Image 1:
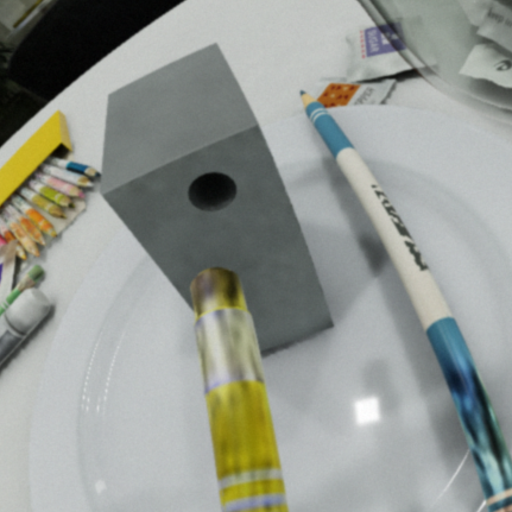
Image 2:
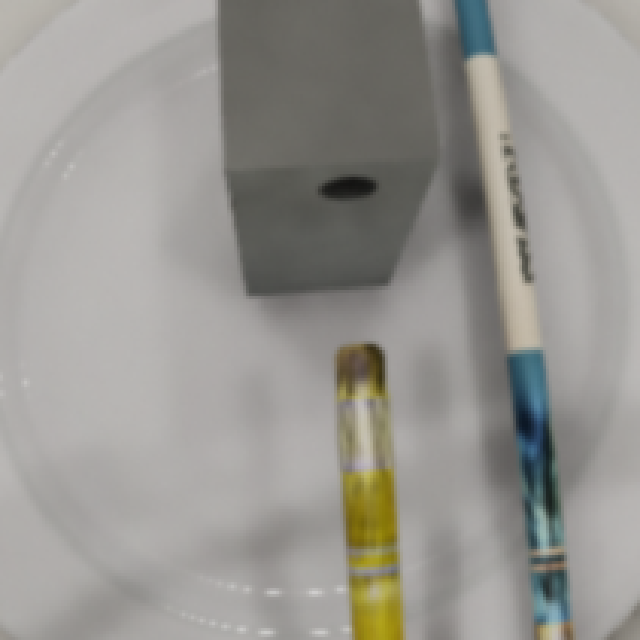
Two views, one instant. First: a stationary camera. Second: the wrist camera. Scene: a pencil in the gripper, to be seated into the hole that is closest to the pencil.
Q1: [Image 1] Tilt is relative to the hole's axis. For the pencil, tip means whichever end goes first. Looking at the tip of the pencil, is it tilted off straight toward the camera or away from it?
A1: Toward

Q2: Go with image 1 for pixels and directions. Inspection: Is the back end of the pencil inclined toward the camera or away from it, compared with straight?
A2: The back end is inclined 7° away from the camera.

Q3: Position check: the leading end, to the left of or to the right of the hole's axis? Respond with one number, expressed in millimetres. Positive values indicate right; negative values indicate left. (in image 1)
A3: -2.5

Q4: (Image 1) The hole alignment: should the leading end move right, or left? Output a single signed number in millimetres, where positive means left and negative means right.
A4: -2.5

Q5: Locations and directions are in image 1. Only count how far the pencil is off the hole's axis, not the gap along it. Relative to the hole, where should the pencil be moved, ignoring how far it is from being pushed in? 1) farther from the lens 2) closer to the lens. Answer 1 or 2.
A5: 1

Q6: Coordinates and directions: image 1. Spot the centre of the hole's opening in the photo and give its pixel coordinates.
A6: [212, 192]

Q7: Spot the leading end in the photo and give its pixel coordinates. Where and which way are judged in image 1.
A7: [214, 279]

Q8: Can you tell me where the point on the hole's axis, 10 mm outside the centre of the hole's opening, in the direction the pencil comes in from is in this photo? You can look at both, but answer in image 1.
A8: [220, 227]

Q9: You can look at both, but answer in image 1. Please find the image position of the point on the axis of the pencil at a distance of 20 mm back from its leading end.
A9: [240, 419]

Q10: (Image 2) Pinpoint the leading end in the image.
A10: [358, 346]

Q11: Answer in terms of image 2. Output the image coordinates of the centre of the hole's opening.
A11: [348, 188]

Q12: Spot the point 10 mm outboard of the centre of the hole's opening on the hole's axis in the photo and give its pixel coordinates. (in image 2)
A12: [354, 251]

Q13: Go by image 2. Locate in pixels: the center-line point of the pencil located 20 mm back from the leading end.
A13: [369, 493]

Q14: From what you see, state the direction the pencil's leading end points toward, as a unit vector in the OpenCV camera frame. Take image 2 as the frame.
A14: [-0.07, -1.00, -0.02]

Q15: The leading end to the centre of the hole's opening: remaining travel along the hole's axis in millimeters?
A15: 25.4 mm

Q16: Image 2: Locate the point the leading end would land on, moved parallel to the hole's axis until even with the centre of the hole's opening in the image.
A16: [342, 175]

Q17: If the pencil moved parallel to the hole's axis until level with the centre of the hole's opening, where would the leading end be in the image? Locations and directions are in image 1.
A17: [194, 174]
